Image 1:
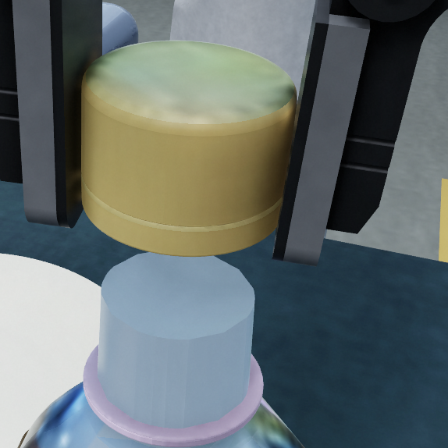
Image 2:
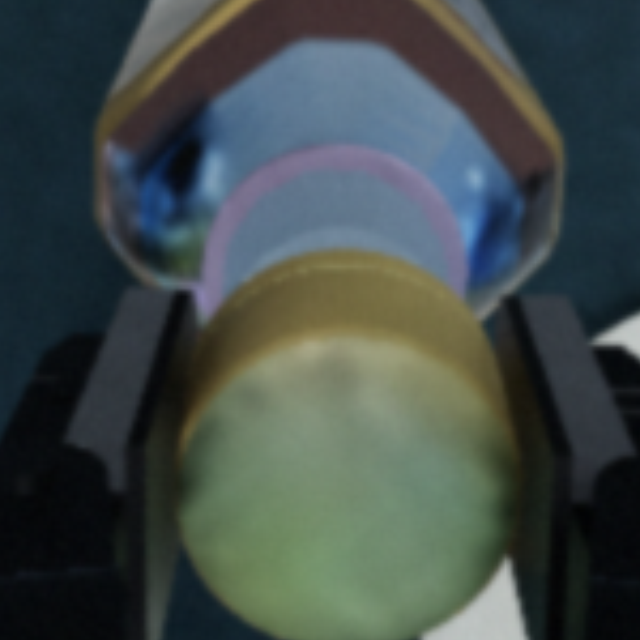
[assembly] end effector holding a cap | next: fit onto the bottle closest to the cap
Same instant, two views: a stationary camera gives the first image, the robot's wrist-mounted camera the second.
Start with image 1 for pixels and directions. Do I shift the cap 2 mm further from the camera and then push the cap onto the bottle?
Yes. It's already straight, so go ahead.
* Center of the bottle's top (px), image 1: [178, 291]
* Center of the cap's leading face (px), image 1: [182, 201]
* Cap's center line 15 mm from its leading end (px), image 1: [188, 114]
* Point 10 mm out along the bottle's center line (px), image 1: [181, 242]
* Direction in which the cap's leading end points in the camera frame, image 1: [-0.05, 0.81, 0.59]
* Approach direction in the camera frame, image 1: [-0.04, 0.82, 0.57]
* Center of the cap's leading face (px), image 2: [343, 395]
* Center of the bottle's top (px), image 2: [339, 338]
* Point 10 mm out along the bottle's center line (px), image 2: [340, 376]
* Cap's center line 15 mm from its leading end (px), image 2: [345, 465]
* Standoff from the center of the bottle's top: 19 mm
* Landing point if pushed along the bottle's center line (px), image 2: [339, 321]
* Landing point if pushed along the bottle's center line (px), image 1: [175, 297]

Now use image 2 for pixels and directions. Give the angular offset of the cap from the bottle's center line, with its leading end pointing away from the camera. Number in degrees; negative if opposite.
+1
